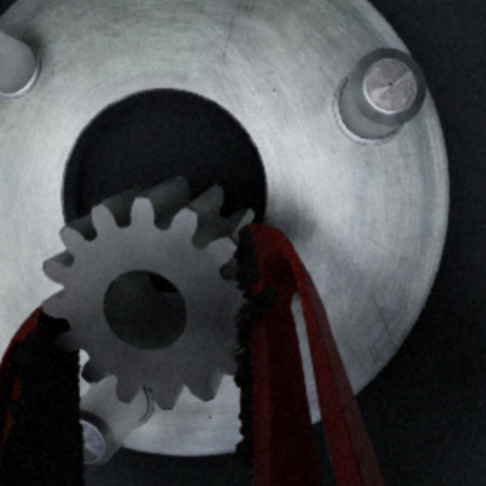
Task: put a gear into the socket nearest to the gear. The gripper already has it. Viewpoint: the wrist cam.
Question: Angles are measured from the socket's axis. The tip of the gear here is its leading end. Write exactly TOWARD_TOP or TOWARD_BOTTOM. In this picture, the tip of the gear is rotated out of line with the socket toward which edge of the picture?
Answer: TOWARD_TOP
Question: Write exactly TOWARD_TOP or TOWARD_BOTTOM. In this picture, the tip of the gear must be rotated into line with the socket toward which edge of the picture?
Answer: TOWARD_BOTTOM
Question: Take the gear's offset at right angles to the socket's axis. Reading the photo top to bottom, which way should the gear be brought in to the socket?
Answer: Toward the top
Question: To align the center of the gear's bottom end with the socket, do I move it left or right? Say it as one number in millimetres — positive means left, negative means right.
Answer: 6.8
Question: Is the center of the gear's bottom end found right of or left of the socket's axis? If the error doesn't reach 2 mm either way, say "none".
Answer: right
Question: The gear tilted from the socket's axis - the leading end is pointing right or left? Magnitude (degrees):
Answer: 2° right
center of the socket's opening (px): (158,195)
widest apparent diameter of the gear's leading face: 186 px
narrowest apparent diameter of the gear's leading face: 171 px
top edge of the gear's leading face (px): (177,176)
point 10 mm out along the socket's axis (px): (146,195)
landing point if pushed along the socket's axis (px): (186,265)
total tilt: 8°
